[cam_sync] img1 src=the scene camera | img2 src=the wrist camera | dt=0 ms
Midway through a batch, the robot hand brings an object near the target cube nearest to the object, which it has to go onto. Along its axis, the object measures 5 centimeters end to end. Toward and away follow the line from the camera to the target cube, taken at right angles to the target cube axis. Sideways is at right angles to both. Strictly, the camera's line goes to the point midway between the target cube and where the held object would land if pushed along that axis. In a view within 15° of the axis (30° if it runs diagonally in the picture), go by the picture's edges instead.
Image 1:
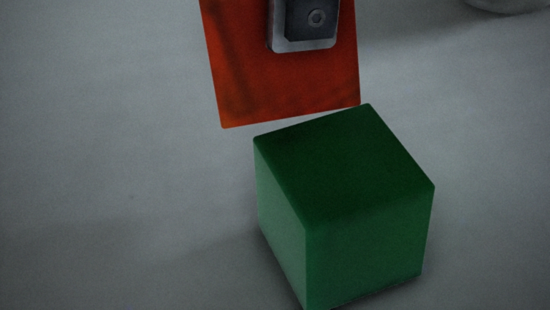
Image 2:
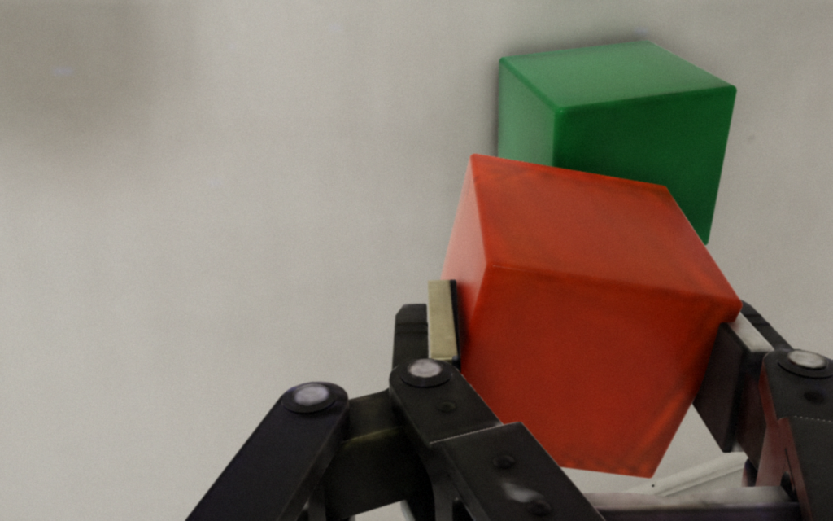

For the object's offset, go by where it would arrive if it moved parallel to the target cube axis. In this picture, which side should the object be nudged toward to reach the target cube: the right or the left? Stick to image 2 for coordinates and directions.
It should be nudged toward the right.
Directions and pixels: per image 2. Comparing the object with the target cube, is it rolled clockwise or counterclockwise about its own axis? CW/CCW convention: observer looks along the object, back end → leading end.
clockwise
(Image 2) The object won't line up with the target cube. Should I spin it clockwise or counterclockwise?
Spin it 13.4° counterclockwise.
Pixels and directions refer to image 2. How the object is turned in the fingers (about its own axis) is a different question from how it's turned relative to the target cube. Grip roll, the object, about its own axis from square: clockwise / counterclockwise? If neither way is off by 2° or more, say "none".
clockwise
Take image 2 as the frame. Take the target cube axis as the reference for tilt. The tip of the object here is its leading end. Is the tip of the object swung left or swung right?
It's swung right.
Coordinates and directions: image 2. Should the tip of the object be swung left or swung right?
It should be swung left.
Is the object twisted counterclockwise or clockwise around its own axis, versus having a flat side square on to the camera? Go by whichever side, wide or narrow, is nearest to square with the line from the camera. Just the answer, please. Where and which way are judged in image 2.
clockwise
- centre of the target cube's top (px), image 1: (340, 159)
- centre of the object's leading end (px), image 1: (281, 86)
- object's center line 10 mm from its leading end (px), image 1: (278, 62)
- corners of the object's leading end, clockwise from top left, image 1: (211, 69), (333, 48), (362, 106), (221, 131)
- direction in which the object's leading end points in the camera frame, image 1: [0.12, 0.84, 0.54]
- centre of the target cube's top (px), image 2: (639, 184)
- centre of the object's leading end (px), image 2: (542, 253)
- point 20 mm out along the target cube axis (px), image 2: (676, 217)
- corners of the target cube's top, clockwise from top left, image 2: (556, 109), (741, 85), (710, 247), (547, 274)
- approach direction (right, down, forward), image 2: [-0.20, -0.51, 0.84]
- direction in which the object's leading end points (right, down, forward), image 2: [0.00, -0.53, 0.85]
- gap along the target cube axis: 13 mm
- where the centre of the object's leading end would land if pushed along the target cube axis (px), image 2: (526, 229)
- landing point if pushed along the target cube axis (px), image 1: (282, 112)
